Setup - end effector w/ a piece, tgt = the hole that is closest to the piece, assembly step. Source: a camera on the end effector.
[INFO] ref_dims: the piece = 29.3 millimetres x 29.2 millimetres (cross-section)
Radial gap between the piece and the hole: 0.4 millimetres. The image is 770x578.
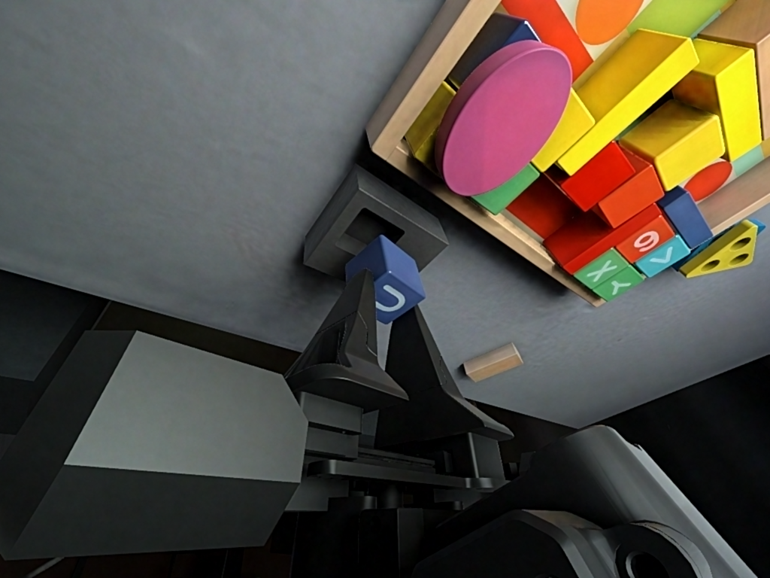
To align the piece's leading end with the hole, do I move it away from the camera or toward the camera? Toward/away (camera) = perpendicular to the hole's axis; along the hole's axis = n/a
toward
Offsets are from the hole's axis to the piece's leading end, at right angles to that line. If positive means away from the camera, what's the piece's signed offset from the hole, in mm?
+8 mm
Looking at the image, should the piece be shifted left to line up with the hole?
Yes
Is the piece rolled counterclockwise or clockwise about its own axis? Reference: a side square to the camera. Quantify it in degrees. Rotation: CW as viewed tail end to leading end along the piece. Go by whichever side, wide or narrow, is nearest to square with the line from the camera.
counterclockwise, 35°
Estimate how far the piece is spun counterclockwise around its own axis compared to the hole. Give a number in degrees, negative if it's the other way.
-9
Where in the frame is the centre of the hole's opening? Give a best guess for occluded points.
(370, 238)
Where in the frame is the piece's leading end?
(380, 262)
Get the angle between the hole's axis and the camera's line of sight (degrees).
37°
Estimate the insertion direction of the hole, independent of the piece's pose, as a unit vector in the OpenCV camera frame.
[-0.13, -0.72, 0.69]
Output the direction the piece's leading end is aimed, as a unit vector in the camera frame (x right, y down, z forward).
[-0.14, -0.71, 0.69]
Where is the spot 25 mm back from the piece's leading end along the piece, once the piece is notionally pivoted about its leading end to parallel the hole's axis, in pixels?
(386, 295)
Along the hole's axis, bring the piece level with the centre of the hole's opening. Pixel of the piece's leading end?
(377, 248)
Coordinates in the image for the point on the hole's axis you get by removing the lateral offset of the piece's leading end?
(372, 253)
